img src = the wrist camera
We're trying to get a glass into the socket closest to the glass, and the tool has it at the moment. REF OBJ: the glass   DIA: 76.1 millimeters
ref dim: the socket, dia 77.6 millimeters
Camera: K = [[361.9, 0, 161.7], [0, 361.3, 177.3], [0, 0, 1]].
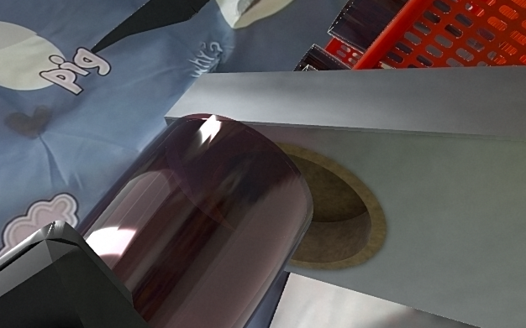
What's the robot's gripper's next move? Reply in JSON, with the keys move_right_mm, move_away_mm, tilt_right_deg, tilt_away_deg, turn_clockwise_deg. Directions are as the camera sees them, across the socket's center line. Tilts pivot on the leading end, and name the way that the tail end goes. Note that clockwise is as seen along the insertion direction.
{"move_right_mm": 27.9, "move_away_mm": 17.8, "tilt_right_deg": 5, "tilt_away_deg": -2, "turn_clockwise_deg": 0}
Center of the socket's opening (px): [282, 212]
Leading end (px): [229, 183]
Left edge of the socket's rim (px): [212, 177]
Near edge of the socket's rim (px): [315, 163]
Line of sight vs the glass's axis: 55°
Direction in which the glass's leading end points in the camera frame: [0.59, -0.64, 0.49]
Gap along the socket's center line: 13 mm
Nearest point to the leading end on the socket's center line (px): [273, 231]
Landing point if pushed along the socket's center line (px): [240, 165]
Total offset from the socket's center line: 33 mm
